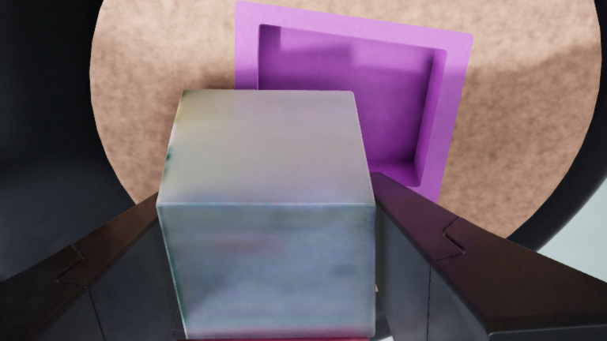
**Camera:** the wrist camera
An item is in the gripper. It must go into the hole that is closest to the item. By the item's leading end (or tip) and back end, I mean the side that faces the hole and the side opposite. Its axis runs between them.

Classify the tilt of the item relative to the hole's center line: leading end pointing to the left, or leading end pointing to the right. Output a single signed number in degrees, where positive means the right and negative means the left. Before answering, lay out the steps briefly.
Leading end at [273, 152]
30 mm back along its center line: [272, 233]
If it were straight, that would be at [270, 233]
The difference has a component of 2.0 px to the right
At about 5.09 px/mm, that's 2.0 / 5.09 = 0.4 mm
Its back end leans asin(0.4 / 30) = 1° that way, so its leading end points to the left
Final answer: -1
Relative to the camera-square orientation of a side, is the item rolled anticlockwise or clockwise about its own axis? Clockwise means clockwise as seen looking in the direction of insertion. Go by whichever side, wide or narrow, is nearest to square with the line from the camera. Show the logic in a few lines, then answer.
Across its leading end, its midline runs from [191, 154] to [356, 149]
Square to the camera, that would run from [190, 151] to [356, 153]
So it's rolled about 3° anticlockwise
Final answer: anticlockwise
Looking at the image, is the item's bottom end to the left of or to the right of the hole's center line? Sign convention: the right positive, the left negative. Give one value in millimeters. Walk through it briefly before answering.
Leading end at [273, 152], hole at [345, 111]
Gap along the axis ≈ 3.9 mm
Pushed straight in, it lands at [274, 143]
Its miss has a component of 72.4 px to the left
Scale that way ≈ 4.29 px/mm
Offset = 72.4 / 4.29 = 16.9 mm
Final answer: -16.9
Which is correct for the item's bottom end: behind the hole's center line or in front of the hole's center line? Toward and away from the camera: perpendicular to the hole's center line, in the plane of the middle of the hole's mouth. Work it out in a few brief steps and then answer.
Leading end at [273, 152], hole at [345, 111]
Gap along the axis ≈ 3.9 mm
Pushed straight in, it lands at [274, 143]
Its miss has a component of 28.8 px away from the viewer
Scale that way ≈ 3.71 px/mm
Offset = 28.8 / 3.71 = 7.8 mm
Final answer: behind
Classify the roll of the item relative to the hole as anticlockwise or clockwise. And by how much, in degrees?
7° anticlockwise
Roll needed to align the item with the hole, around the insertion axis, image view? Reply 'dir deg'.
cw 7
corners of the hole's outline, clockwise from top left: [258, 24], [454, 43], [419, 187], [246, 173]
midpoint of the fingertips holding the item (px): [283, 193]
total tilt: 1°
